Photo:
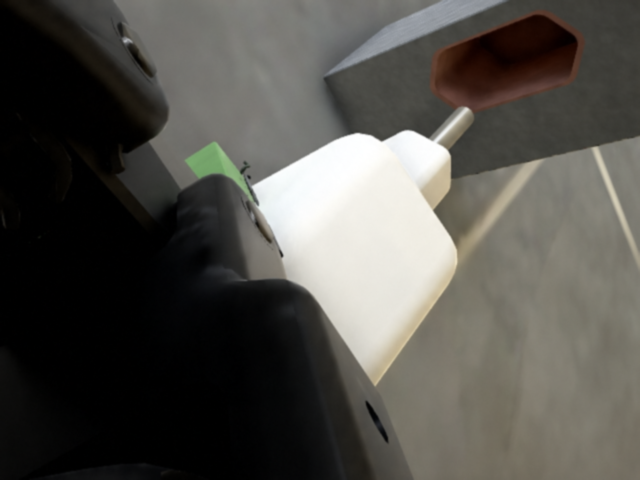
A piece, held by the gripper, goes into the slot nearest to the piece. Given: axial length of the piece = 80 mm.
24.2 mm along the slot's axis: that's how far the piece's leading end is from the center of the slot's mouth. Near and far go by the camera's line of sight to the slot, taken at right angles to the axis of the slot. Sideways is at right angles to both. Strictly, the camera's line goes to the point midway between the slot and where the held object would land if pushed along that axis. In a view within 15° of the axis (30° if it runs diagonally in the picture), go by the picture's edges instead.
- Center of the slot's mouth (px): x=500, y=66
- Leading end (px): x=428, y=133
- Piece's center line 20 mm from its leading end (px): x=376, y=187
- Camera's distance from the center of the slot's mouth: 15.7 cm
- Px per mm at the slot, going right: 4.8
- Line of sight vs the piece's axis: 40°
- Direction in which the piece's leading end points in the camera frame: [0.54, -0.56, 0.62]
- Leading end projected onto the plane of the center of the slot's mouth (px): x=478, y=79
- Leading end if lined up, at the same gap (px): x=451, y=120
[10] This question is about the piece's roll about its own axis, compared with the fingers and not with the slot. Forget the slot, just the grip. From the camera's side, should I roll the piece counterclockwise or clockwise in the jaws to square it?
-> clockwise
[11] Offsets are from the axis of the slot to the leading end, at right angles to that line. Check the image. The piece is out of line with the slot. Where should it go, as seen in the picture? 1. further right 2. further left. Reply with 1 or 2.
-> 1
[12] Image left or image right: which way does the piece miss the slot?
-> Image left
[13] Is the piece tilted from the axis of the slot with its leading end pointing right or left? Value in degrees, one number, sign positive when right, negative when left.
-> 1
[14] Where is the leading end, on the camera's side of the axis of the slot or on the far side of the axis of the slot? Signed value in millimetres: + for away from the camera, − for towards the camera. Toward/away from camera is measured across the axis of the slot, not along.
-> 6.0
